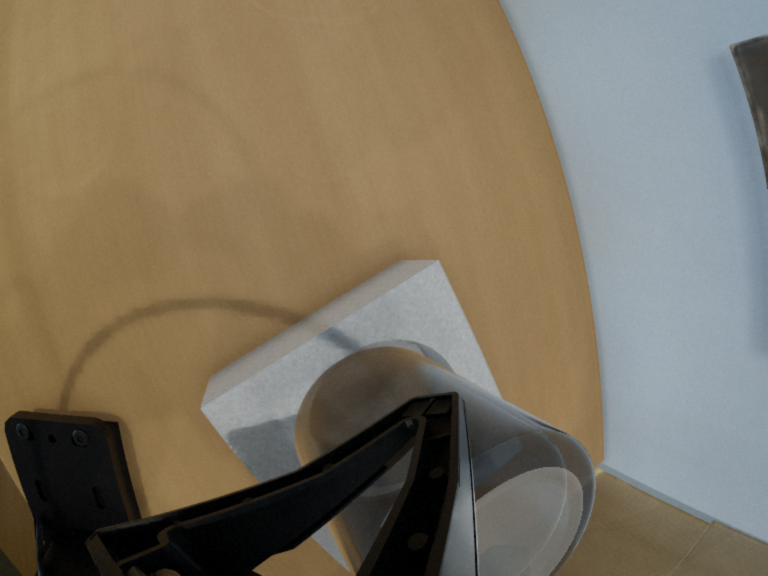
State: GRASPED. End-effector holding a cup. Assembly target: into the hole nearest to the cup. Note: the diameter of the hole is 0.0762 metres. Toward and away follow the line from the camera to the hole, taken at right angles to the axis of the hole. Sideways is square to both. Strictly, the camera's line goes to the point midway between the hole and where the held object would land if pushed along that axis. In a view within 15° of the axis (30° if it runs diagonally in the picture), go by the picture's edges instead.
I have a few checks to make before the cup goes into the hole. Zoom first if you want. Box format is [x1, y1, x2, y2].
[210, 146, 640, 576]
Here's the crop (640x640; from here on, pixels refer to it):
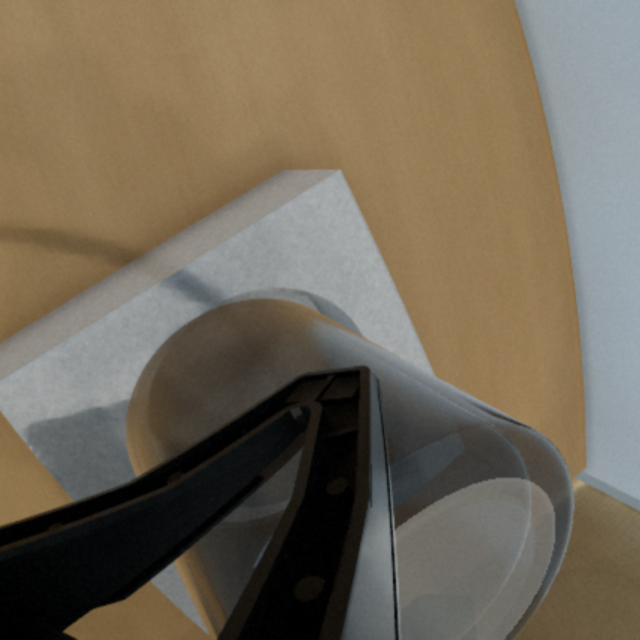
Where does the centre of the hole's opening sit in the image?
(269, 405)
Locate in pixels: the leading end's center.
(254, 422)
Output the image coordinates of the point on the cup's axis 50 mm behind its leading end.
(340, 514)
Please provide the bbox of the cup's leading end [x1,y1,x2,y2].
[125, 298, 364, 527]
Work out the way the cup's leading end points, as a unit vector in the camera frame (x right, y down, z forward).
[-0.36, -0.06, 0.93]
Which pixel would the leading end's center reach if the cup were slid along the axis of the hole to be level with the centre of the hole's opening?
(236, 401)
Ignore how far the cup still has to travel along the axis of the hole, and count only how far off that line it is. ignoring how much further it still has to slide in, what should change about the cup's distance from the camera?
make it farther
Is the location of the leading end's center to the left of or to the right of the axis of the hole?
left
